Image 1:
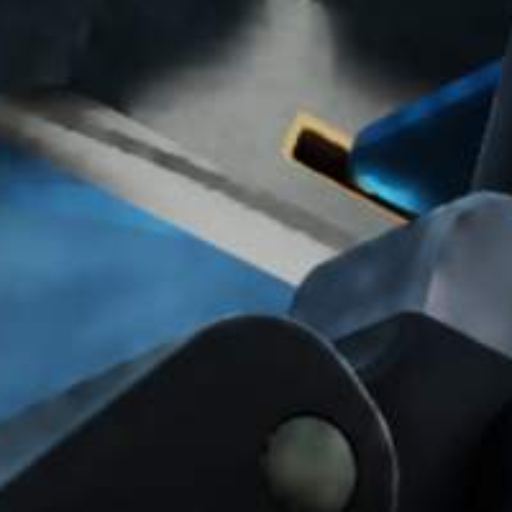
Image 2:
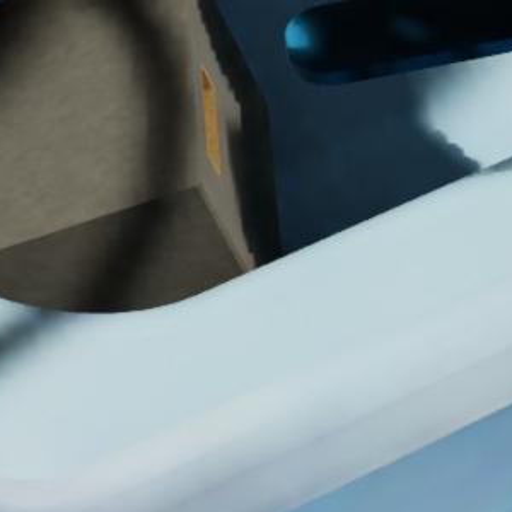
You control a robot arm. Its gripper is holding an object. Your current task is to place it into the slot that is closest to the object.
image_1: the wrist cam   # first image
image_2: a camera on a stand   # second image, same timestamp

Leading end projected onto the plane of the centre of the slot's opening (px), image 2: [199, 81]
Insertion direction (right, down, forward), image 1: [-0.56, 0.07, 0.82]
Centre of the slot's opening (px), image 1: [367, 174]
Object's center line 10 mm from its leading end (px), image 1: [454, 161]
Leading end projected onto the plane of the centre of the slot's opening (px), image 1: [322, 193]
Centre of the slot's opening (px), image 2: [210, 119]
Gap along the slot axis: 12.9 mm
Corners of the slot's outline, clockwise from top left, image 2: [201, 67], [213, 89], [219, 172], [207, 149]
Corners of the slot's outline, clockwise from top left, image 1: [306, 116], [441, 190], [425, 231], [289, 157]
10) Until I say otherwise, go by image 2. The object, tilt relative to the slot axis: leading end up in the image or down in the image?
Up
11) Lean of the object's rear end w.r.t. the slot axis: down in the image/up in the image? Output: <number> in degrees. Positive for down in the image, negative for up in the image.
8
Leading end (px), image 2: [286, 51]
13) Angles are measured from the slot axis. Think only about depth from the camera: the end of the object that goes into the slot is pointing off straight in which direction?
Toward the camera
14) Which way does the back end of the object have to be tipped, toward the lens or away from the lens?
Toward the lens
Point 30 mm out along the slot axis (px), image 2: [417, 50]
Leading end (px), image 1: [393, 190]
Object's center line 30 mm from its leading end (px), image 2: [504, 11]
